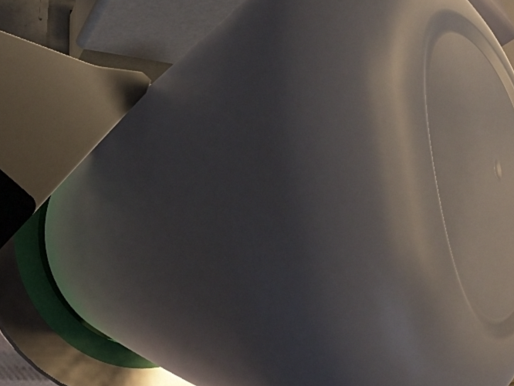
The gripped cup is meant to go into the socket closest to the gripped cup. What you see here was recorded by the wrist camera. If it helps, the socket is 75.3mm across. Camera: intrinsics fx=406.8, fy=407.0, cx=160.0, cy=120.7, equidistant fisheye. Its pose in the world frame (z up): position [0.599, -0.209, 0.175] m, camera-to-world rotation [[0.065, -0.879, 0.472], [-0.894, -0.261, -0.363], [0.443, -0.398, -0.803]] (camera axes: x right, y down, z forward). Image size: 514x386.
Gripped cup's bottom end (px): (158, 233)
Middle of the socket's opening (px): (148, 236)
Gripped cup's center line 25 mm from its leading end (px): (195, 228)
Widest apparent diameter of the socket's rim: 216 px
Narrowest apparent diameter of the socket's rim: 195 px
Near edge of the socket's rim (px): (44, 271)
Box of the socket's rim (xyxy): [38, 133, 237, 346]
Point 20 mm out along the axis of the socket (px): (176, 225)
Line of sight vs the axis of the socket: 26 deg
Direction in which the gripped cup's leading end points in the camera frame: [-0.40, 0.29, 0.87]
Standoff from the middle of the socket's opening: 9.5 mm
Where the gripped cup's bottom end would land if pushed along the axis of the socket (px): (146, 237)
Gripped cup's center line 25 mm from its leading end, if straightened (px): (199, 217)
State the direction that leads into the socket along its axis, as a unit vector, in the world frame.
[0.00, 0.00, -1.00]
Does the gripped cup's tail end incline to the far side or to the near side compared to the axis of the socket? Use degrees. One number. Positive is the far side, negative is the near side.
-5
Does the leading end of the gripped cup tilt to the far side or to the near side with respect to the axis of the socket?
Far side
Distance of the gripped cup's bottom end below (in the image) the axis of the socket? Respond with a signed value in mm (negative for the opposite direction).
+0.2
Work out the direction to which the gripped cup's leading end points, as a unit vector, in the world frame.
[0.13, -0.04, -0.99]
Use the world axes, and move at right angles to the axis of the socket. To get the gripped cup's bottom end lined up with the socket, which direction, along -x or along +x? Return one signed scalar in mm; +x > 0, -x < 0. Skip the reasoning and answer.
+0.6
